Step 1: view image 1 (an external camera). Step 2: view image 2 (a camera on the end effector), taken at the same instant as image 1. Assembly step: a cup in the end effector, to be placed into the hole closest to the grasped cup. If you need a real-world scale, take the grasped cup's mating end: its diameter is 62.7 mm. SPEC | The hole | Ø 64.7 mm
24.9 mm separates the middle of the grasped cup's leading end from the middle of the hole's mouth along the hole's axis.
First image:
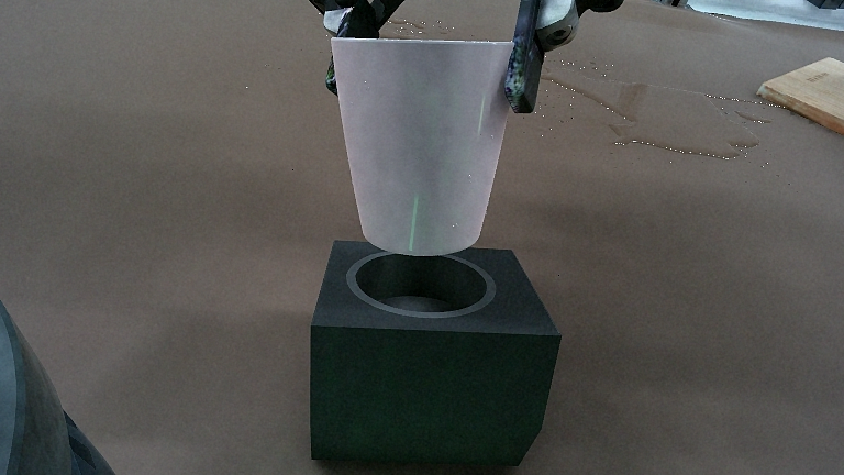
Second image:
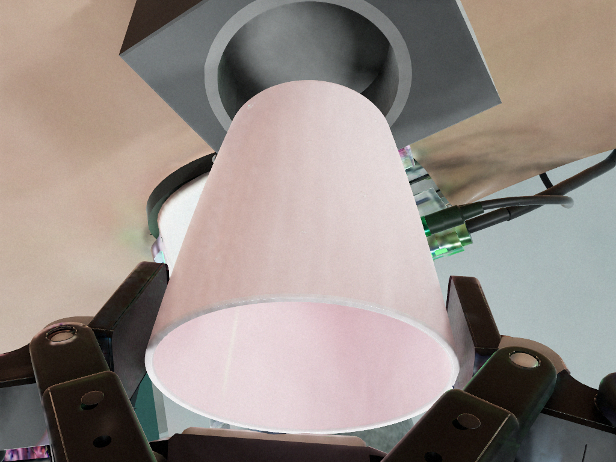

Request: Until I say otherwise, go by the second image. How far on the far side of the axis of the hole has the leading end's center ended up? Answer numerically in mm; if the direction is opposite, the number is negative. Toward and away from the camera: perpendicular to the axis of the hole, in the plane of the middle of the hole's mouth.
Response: 4
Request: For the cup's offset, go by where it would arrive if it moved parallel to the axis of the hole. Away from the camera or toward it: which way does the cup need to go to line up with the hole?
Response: toward
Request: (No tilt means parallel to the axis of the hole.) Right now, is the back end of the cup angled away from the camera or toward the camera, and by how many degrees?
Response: Away from the camera, 2 degrees
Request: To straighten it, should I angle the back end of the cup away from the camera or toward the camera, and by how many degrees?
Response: Toward the camera, 2 degrees
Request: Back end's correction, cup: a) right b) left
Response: a
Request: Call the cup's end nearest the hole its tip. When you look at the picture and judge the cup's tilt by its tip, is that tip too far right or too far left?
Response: The tip is too far right.
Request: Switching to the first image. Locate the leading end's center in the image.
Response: (421, 234)
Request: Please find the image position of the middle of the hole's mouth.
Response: (421, 279)
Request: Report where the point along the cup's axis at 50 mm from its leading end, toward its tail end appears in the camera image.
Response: (423, 126)
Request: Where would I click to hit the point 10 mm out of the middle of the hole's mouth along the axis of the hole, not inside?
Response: (423, 260)
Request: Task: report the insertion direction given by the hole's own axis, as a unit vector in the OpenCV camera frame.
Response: [-0.08, 0.93, 0.36]
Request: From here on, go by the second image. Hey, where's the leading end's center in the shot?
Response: (310, 143)
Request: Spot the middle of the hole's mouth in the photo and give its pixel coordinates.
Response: (308, 87)
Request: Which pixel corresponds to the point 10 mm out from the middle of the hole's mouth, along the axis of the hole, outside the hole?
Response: (309, 104)
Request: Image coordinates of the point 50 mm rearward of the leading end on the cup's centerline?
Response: (305, 265)
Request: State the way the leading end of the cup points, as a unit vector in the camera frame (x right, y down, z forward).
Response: [0.03, -0.78, 0.62]
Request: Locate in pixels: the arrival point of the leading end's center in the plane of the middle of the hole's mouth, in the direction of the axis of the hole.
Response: (308, 97)
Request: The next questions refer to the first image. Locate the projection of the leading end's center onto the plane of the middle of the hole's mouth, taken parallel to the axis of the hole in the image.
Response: (416, 282)
